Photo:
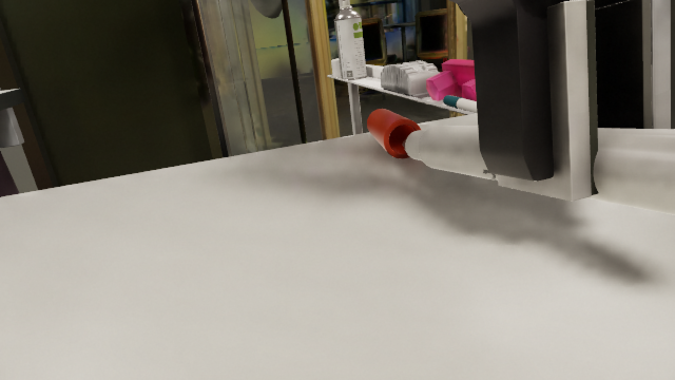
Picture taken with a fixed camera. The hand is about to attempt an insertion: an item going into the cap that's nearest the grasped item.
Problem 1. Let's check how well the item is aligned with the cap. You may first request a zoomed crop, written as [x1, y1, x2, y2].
[350, 90, 460, 200]
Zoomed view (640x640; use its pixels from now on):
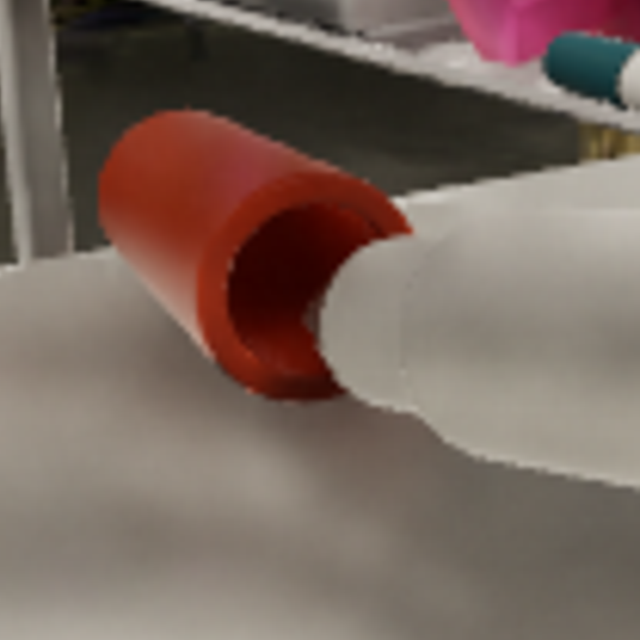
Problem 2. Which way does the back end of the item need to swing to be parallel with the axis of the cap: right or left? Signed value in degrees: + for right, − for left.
-8.7
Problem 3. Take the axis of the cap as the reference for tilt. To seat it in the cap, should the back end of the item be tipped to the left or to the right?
left
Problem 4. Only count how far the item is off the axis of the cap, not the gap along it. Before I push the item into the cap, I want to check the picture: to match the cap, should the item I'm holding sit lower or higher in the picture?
higher
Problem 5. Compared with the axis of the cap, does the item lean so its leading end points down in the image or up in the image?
Down
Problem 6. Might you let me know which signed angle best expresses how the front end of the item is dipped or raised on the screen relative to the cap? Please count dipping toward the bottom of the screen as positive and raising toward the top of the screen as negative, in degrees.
+10.0°
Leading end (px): (310, 313)
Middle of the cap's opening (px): (312, 290)
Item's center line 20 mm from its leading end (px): (455, 328)
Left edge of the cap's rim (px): (228, 294)
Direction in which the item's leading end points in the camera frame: [-0.31, -0.15, 0.94]
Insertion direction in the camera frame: [-0.17, -0.33, 0.93]
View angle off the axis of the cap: 22.1 degrees
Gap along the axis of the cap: 0 mm
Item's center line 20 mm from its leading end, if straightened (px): (408, 387)
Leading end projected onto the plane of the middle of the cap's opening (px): (309, 312)
